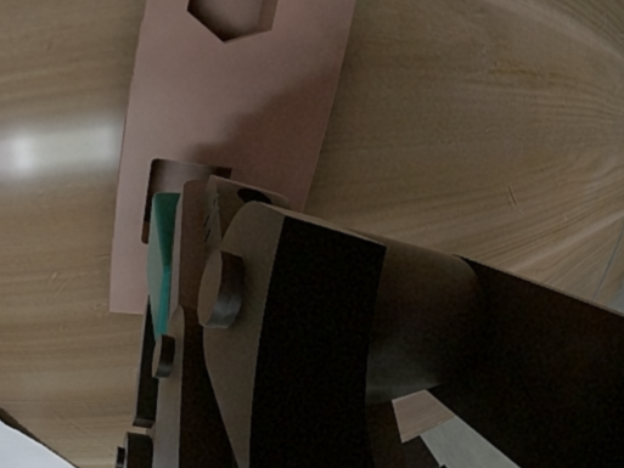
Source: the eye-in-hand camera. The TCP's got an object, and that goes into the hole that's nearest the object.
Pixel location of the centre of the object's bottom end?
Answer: [200, 233]
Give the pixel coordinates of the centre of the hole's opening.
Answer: [192, 207]
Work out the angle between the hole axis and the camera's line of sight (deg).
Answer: 25
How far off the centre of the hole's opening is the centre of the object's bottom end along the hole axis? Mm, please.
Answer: 16.1 mm
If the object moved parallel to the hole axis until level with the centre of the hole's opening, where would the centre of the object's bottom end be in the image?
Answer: [192, 208]
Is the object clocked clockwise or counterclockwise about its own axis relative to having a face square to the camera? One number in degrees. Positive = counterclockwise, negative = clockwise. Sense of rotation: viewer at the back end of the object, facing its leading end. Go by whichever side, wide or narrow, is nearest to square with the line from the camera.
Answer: -21
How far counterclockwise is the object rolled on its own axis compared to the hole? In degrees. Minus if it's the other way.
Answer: 3
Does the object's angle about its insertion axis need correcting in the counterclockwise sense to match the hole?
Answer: No.
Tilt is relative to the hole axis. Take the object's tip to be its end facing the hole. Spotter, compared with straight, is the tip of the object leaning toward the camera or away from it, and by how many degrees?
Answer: Toward the camera, 12°
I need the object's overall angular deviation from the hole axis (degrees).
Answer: 12
